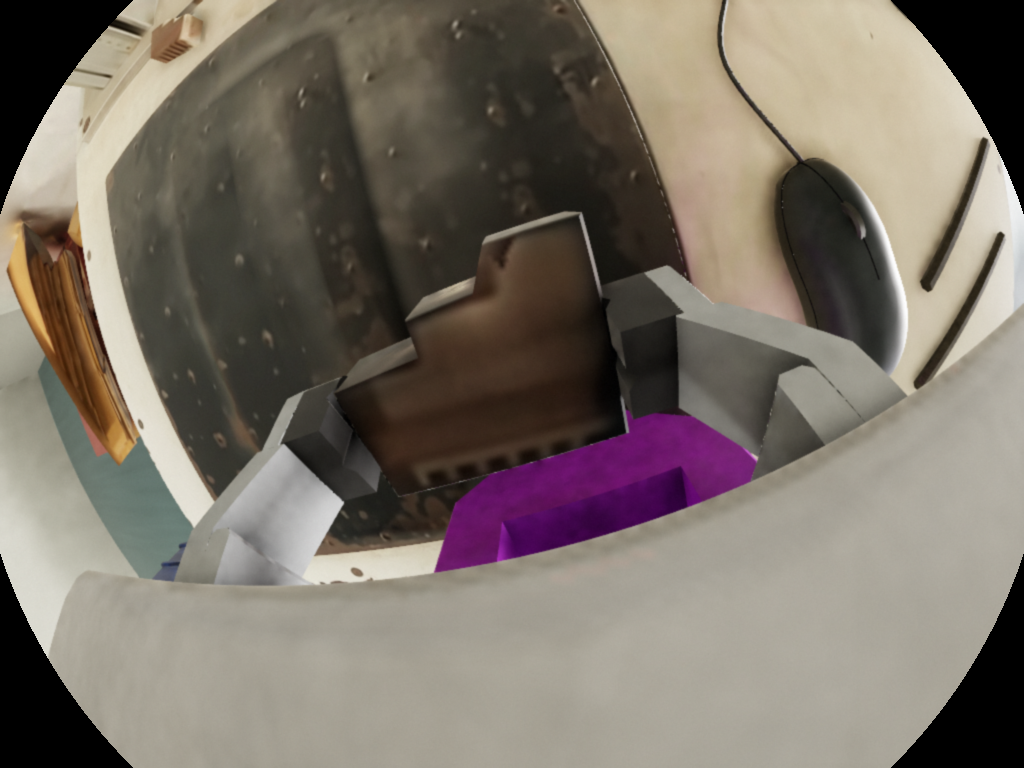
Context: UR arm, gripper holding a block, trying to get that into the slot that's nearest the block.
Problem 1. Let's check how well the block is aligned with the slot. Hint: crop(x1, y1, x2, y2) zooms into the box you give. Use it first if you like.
crop(230, 100, 810, 680)
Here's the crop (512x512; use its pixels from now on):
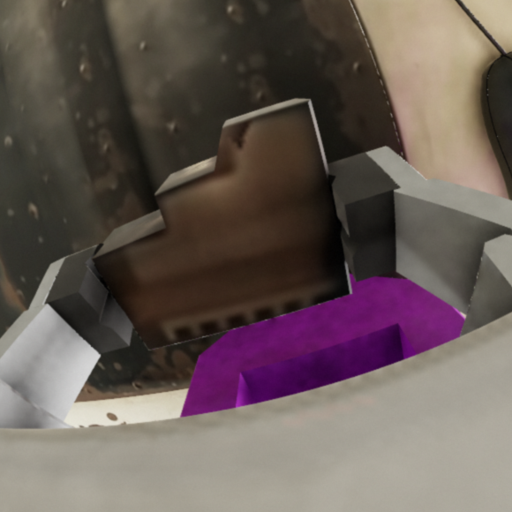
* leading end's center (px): x=244, y=306
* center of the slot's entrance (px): x=322, y=368
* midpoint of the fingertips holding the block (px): x=215, y=227
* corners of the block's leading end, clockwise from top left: x=160, y=312, x=334, y=260, x=353, y=295, x=147, y=352
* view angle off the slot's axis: 50°
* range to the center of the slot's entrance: 9.3 cm
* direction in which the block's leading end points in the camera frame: [0.32, 0.84, 0.43]
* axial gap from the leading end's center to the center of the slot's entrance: 27.1 mm
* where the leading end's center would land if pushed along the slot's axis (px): x=281, y=386
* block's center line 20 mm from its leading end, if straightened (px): x=210, y=229

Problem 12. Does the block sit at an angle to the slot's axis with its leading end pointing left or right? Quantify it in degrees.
1° left

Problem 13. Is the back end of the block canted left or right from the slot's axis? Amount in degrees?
1° right

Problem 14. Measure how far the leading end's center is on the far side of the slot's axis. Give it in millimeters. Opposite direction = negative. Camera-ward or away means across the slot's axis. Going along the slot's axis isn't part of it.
-0.6

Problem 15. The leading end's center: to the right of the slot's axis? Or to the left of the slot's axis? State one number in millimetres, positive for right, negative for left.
-12.3

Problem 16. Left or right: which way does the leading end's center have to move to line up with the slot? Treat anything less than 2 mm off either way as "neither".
right

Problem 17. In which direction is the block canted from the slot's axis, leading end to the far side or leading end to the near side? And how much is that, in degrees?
9° to the far side

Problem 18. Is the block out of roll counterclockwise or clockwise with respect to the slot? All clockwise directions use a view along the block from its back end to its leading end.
counterclockwise
